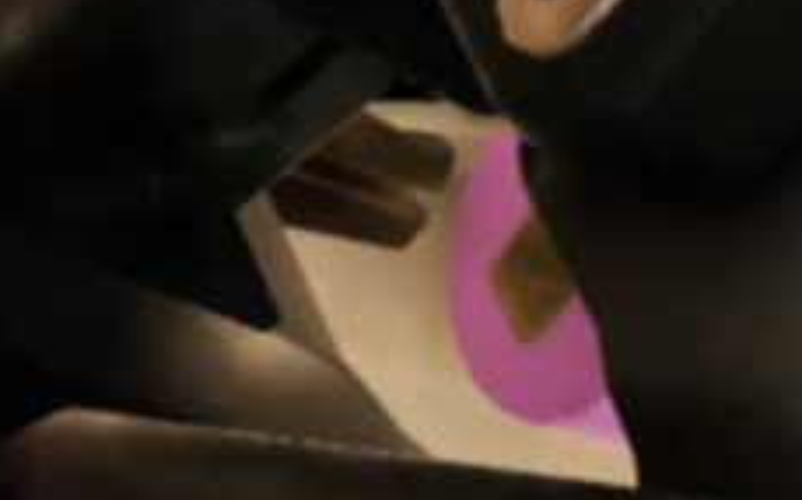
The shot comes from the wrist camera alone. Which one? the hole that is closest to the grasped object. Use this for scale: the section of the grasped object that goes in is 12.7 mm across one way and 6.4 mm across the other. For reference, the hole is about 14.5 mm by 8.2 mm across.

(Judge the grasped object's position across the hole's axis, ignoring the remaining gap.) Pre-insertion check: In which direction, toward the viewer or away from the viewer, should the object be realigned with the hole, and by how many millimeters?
Toward the viewer, 5.8 mm
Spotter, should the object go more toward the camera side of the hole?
Yes
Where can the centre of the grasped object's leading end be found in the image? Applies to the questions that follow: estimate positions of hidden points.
(428, 186)
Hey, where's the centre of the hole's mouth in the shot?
(568, 229)
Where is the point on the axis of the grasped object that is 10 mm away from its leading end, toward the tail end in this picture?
(316, 149)
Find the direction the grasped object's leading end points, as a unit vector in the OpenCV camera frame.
[0.83, 0.31, 0.46]
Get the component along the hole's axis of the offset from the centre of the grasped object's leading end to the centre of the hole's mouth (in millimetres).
8.9 mm
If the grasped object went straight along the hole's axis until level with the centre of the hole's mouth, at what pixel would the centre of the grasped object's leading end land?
(522, 216)
